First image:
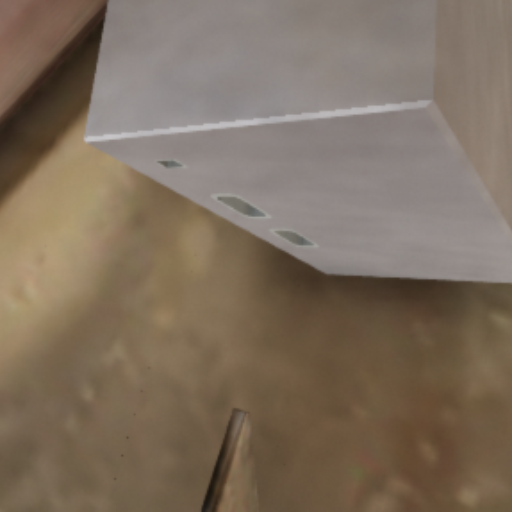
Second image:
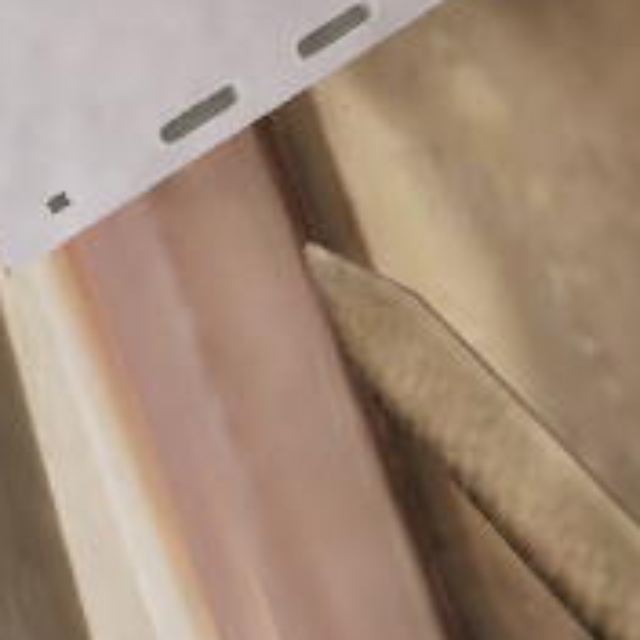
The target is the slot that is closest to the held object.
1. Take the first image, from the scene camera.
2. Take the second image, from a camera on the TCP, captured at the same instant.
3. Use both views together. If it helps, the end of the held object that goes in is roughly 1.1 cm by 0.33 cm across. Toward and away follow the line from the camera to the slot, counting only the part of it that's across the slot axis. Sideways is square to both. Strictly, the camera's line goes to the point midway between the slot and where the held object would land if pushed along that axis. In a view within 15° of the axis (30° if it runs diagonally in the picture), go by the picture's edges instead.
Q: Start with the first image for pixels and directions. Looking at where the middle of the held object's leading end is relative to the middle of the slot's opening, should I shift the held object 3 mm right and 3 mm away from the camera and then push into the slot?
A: No. That move goes the wrong way. Swing the held object's rear end 4° toward the camera, pivoting on its leading end. Turn it 11° clockwise, as seen from its rear end. Shift the held object 3 mm left and 3 mm away from the camera. Then guide it straight in.
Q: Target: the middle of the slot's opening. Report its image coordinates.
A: [241, 206]
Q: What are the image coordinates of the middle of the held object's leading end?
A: [241, 410]
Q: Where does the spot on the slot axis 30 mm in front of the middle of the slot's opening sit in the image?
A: [220, 407]
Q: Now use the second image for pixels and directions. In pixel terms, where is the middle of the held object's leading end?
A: [309, 248]
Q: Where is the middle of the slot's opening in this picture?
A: [199, 114]
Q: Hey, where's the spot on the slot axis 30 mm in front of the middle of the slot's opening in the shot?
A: [326, 262]
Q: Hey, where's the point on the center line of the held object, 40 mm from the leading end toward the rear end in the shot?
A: [543, 496]
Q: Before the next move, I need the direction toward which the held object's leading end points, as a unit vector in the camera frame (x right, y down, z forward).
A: [-0.61, -0.64, 0.46]
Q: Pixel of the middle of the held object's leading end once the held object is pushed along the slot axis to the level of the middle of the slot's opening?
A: [182, 99]
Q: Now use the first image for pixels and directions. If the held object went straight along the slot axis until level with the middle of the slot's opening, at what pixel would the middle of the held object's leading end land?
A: [262, 204]
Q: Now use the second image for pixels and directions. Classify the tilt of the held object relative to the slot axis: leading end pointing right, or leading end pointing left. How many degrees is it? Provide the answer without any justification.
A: Left, 2°
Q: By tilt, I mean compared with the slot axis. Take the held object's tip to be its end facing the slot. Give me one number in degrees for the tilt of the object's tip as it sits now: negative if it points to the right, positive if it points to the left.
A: +2°
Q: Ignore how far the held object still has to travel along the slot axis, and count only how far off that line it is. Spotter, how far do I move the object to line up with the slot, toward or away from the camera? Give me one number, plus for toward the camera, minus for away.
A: -4 mm
